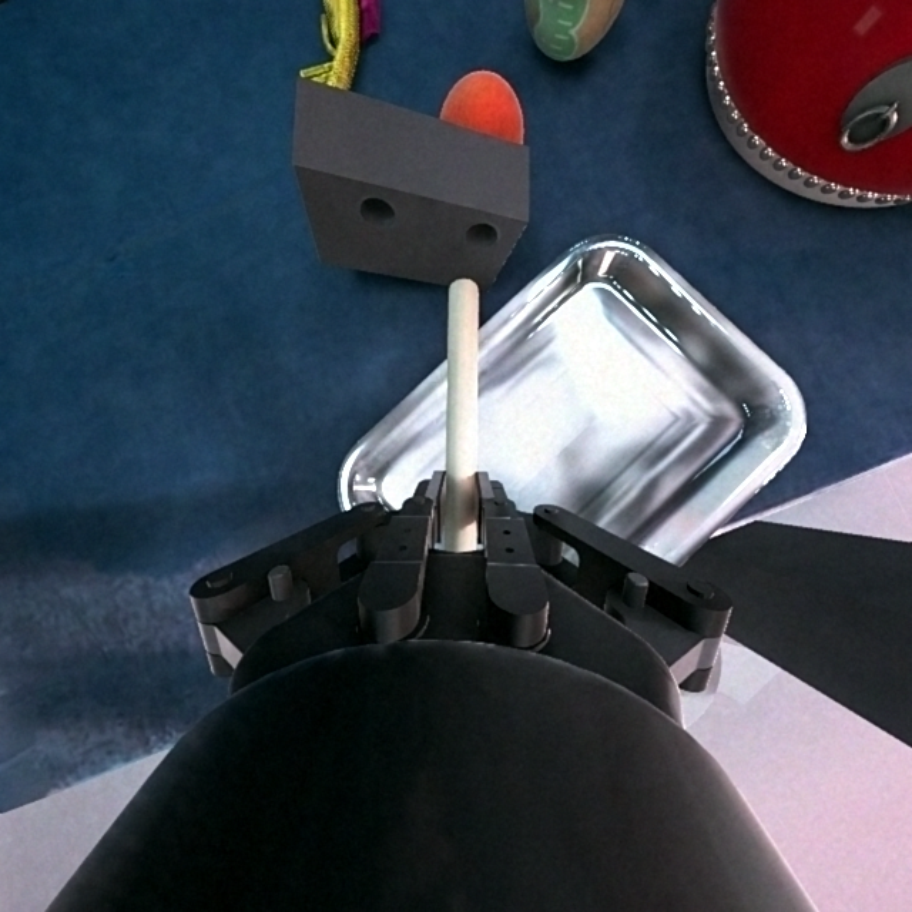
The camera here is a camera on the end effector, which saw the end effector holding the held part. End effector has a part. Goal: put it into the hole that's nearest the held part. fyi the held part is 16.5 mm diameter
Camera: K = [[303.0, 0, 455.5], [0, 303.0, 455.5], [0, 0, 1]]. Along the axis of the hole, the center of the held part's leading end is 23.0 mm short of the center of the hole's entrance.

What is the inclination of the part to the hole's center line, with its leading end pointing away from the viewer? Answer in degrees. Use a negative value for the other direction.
1.4

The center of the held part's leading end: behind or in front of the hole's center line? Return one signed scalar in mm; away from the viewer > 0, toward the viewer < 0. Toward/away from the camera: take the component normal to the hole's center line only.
7.3

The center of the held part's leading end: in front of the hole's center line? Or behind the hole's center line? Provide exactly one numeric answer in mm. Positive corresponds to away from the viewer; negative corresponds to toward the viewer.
7.3
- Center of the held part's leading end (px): x=463, y=285
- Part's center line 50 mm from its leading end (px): x=462, y=371
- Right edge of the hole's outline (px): x=497, y=236
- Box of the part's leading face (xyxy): [450, 276, 476, 293]
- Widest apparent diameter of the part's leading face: 26 px
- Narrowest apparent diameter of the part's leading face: 17 px
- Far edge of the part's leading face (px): x=463, y=293
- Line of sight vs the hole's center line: 49.9°
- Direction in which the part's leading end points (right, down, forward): [0.02, -0.99, 0.10]
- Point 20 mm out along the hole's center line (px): x=480, y=271
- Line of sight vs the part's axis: 55.0°
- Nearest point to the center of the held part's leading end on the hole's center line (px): x=480, y=276
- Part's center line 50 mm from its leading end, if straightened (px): x=462, y=371
